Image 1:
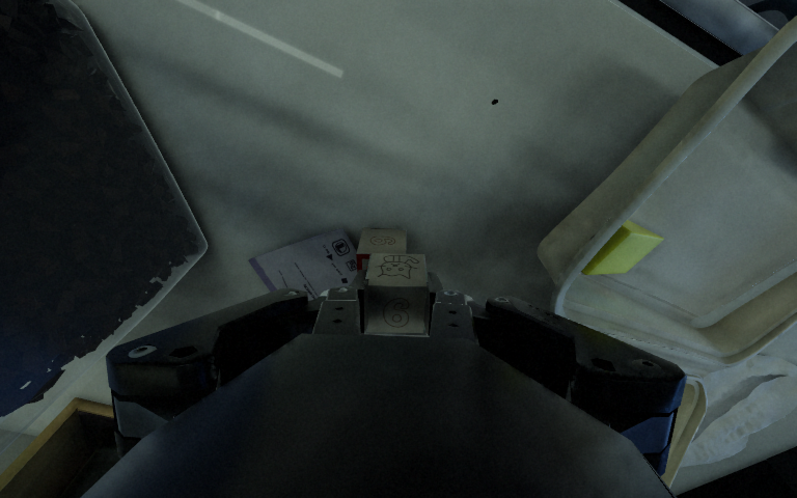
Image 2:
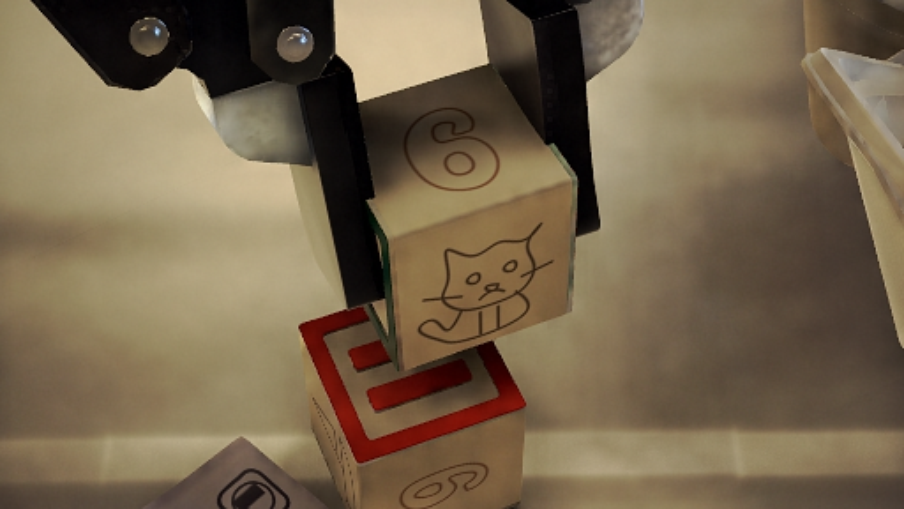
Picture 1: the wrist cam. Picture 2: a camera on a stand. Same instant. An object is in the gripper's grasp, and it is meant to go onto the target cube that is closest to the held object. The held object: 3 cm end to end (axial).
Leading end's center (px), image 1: (397, 275)
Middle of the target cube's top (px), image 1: (381, 275)
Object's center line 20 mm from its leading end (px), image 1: (396, 297)
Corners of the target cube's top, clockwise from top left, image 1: (355, 253), (406, 255), (404, 294), (358, 293)
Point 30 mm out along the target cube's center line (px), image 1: (377, 310)
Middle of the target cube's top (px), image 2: (409, 363)
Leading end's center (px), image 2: (449, 280)
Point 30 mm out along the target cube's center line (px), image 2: (404, 245)
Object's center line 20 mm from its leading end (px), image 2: (446, 192)
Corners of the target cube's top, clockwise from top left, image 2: (295, 323), (458, 271), (529, 405), (356, 465)
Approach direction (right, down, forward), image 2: [0.01, 0.64, 0.77]
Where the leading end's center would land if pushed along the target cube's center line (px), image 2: (450, 313)
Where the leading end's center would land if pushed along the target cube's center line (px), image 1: (397, 266)

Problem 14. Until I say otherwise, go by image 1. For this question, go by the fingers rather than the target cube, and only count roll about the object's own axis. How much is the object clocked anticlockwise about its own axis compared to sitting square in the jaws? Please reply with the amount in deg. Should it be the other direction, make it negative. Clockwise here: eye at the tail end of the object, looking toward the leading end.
1

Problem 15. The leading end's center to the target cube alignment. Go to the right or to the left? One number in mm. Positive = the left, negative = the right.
9.5

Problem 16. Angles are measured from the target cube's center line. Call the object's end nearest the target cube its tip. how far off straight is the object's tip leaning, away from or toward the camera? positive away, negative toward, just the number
+4°

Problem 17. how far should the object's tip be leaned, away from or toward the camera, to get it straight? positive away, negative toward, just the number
-4°

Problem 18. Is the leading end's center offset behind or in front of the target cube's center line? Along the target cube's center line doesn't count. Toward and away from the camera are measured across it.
In front

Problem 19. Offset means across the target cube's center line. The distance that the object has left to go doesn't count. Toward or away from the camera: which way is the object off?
Toward the camera
